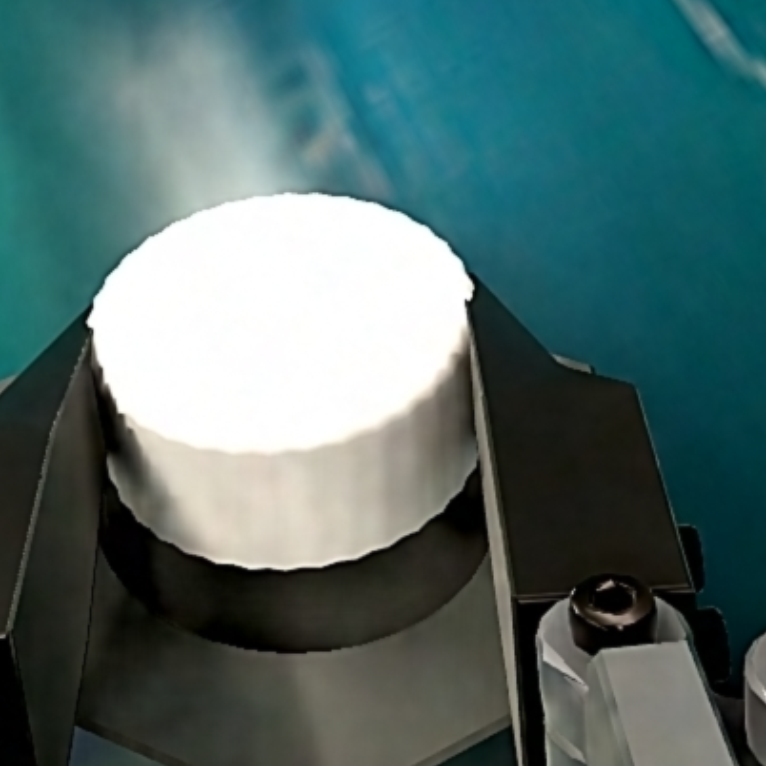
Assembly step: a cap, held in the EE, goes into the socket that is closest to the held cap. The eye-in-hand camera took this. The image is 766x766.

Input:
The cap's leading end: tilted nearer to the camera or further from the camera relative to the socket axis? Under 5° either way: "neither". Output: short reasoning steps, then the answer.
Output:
If it were straight, the cap would be seen about 49° from end-on
It's seen about 47° from end-on
Its back end leans 49 - 47 = 2° nearer to the camera, so its leading end points further from the camera
=> neither
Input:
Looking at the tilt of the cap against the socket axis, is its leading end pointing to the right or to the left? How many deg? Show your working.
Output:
Leading end at (294, 427)
10 mm back along its center line: (284, 348)
If it were straight, that would be at (292, 345)
The difference has a component of 8.7 px to the left
At about 10.61 px/mm, that's 8.7 / 10.61 = 0.8 mm
Its back end leans asin(0.8 / 10) = 5° that way, so its leading end points to the right
=> 5° right
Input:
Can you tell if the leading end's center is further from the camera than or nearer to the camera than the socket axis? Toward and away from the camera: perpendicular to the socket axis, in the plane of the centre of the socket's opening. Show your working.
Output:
Leading end at (294, 427), socket at (294, 498)
Gap along the axis ≈ 7.5 mm
Pushed straight in, it lands at (295, 485)
Its miss has a component of 13.6 px further from the camera
Scale that way ≈ 7.14 px/mm
Offset = 13.6 / 7.14 = 1.9 mm
=> Further
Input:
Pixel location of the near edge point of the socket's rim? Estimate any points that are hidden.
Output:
(297, 653)
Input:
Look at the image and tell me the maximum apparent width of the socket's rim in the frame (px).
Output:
400
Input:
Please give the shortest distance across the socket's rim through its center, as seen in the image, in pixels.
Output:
282
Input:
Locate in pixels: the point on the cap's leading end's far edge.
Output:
(291, 304)
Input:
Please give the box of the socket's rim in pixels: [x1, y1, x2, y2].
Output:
[96, 369, 496, 653]
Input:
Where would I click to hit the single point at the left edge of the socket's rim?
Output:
(94, 502)
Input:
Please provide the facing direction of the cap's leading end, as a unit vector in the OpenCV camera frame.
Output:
[0.11, 0.85, 0.51]
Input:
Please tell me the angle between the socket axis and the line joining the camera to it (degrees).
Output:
47
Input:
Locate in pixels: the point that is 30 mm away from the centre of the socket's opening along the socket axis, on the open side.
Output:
(289, 249)
